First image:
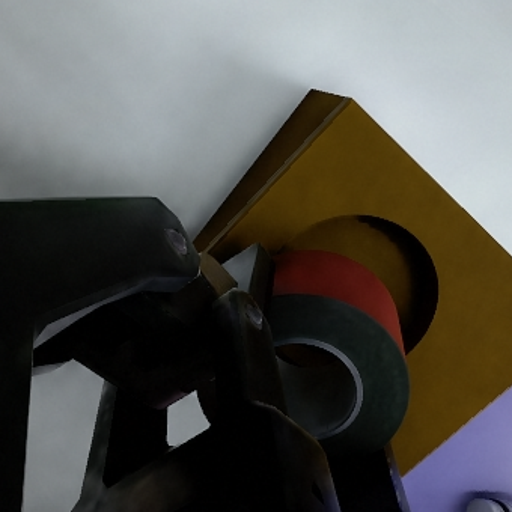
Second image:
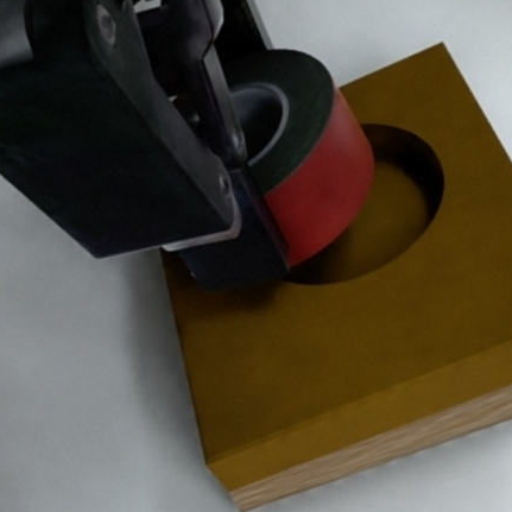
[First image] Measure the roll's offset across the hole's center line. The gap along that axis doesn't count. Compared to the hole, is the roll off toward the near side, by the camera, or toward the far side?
Toward the far side, 5 mm.

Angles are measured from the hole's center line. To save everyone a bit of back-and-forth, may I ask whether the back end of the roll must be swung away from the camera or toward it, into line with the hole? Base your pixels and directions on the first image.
Toward

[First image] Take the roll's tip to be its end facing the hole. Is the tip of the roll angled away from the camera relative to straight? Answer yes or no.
no

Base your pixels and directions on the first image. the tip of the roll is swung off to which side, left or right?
right

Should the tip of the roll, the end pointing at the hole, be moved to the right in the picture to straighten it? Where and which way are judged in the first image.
No

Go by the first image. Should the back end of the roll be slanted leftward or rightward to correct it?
It should be slanted rightward.

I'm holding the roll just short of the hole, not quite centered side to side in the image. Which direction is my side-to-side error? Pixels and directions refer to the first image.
Leftward.

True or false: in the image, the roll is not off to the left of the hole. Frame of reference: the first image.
False
